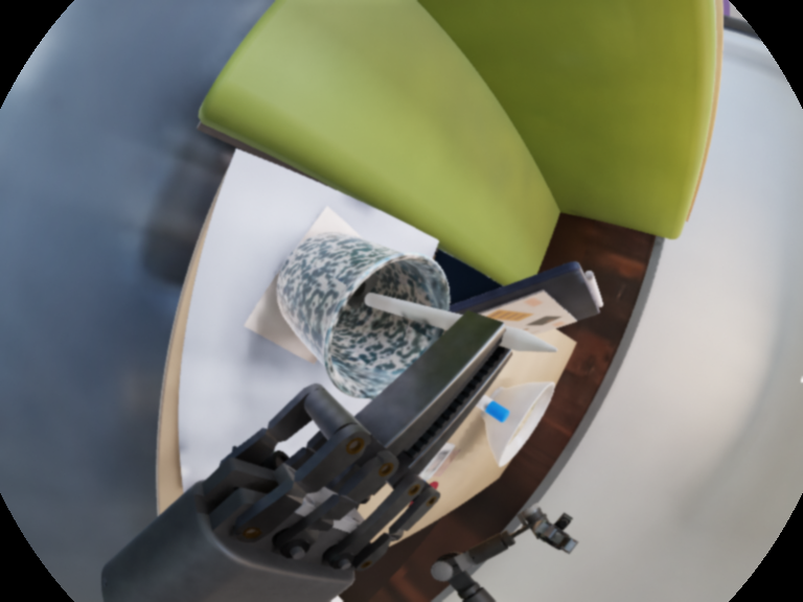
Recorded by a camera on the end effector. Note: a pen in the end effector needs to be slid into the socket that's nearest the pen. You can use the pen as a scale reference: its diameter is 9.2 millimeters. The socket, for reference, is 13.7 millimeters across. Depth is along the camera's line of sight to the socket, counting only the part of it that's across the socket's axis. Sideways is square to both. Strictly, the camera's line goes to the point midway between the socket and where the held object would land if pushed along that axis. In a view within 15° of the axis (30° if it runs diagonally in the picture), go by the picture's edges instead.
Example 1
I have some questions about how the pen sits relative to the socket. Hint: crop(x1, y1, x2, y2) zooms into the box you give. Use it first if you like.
crop(310, 230, 420, 340)
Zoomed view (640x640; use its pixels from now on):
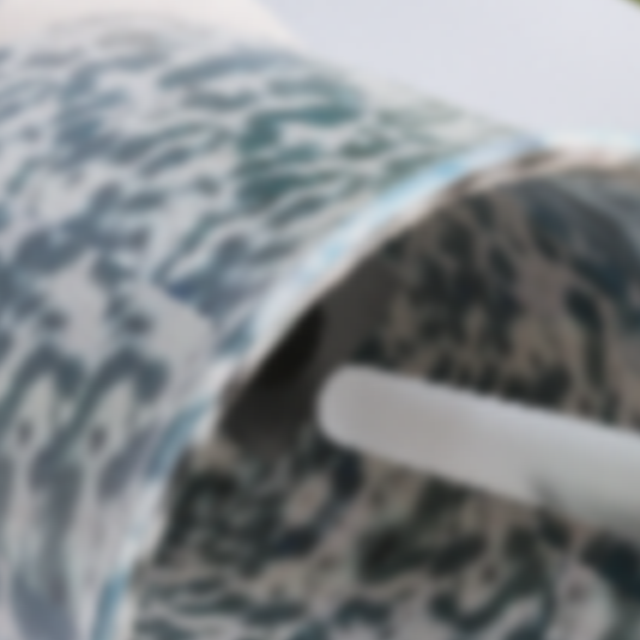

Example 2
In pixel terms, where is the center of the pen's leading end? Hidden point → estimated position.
[341, 402]

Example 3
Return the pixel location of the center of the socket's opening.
[276, 335]

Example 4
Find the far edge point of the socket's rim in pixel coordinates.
[313, 358]

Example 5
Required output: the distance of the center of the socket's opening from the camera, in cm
20.7 cm

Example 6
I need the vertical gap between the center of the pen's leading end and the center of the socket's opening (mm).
7.0

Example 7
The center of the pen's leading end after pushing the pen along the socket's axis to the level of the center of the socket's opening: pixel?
[307, 380]

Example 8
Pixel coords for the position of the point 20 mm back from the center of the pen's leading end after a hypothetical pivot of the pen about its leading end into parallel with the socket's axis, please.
[449, 468]

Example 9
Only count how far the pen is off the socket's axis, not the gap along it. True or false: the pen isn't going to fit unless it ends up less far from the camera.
True

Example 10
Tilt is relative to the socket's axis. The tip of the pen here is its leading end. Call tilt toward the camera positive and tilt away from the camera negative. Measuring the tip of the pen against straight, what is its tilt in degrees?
-9°

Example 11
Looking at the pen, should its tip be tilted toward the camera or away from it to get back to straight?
toward

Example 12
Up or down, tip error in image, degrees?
Down 9°

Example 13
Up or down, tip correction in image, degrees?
Up 9°
